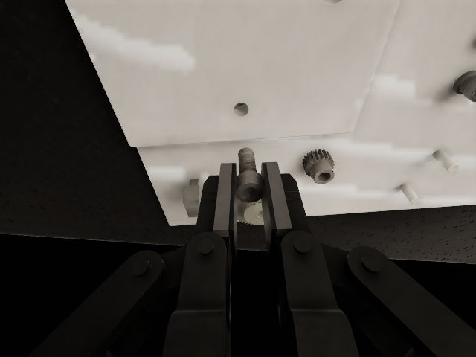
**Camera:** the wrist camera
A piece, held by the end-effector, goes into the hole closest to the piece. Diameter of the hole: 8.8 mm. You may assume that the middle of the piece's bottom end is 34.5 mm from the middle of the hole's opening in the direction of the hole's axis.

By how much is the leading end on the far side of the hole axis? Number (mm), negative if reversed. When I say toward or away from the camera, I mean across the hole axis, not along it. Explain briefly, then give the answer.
Leading end at (246, 153), hole at (241, 109)
Gap along the axis ≈ 34.5 mm
Pushed straight in, it lands at (241, 119)
Its miss has a component of 9.7 px to the far side
Scale that way ≈ 1.46 px/mm
Offset = 9.7 / 1.46 = 6.6 mm
So: 6.6
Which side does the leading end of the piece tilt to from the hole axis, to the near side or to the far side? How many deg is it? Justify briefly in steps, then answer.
Leading end at (246, 153)
20 mm back along its center line: (248, 180)
If it were straight, that would be at (249, 181)
The difference has a component of 0.7 px to the near side
At about 1.53 px/mm, that's 0.7 / 1.53 = 0.5 mm
Its back end leans asin(0.5 / 20) = 1° that way, so its leading end points to the far side
So: far side, 1°
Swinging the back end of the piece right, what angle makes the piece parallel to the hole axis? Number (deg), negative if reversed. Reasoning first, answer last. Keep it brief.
Leading end at (246, 153)
20 mm back along its center line: (248, 180)
If it were straight, that would be at (249, 181)
The difference has a component of 0.7 px left
At about 2.18 px/mm, that's 0.7 / 2.18 = 0.3 mm
Its back end leans asin(0.3 / 20) = 1° that way, so its leading end points right
So: 1
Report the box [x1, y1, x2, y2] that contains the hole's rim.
[233, 102, 248, 116]
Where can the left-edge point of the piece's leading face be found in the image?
(238, 154)
